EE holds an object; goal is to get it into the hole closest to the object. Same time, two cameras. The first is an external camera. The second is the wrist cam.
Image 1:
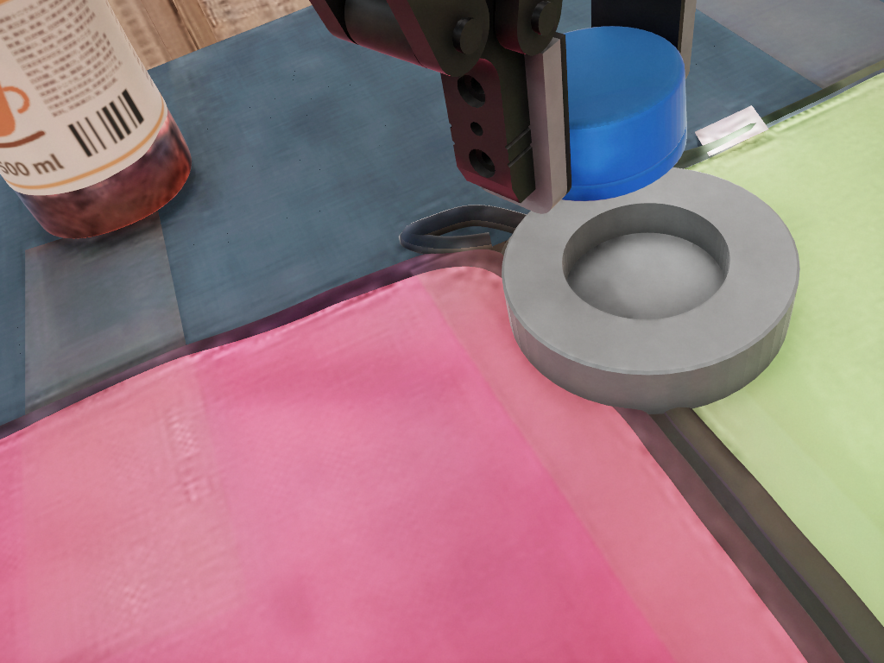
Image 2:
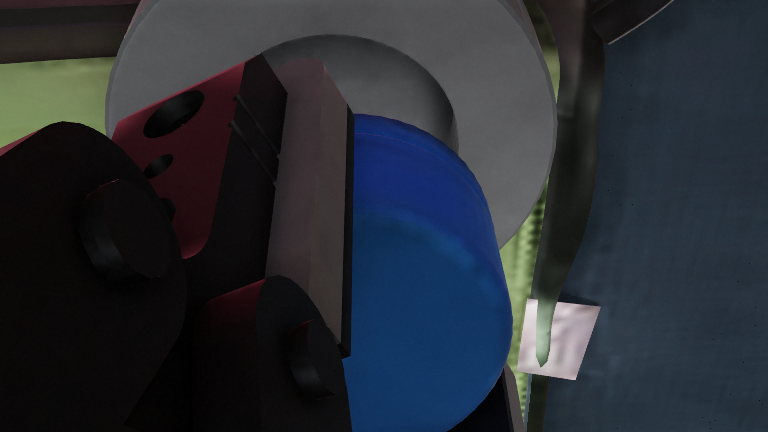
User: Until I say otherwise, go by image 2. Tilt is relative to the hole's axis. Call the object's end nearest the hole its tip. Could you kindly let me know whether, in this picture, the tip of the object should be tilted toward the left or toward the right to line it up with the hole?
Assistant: The tip should be tilted toward the right.
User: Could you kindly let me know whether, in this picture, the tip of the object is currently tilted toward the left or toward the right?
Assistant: The tip is tilted toward the left.
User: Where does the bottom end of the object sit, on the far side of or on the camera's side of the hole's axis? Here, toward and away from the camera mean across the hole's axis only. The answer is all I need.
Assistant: camera's side
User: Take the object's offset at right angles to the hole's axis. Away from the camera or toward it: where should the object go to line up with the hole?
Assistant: Away from it
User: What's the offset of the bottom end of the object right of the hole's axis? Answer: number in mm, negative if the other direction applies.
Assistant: 0.5
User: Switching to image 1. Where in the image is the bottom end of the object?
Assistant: (593, 147)
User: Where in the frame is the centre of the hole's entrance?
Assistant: (644, 257)
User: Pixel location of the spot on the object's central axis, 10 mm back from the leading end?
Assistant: (589, 109)
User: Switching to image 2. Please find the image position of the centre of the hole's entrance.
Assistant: (333, 150)
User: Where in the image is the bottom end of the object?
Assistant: (333, 246)
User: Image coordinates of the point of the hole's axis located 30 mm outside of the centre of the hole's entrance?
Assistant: (329, 264)
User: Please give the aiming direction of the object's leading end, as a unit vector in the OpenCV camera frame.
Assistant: [-0.08, -0.60, 0.80]
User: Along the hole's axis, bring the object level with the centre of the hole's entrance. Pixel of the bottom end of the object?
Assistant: (338, 84)
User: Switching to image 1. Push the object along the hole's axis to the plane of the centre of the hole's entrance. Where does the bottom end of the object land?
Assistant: (599, 273)
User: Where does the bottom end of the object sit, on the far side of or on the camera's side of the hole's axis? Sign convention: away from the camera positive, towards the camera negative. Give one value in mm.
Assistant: -5.3
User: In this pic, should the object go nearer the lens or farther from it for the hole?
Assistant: Farther
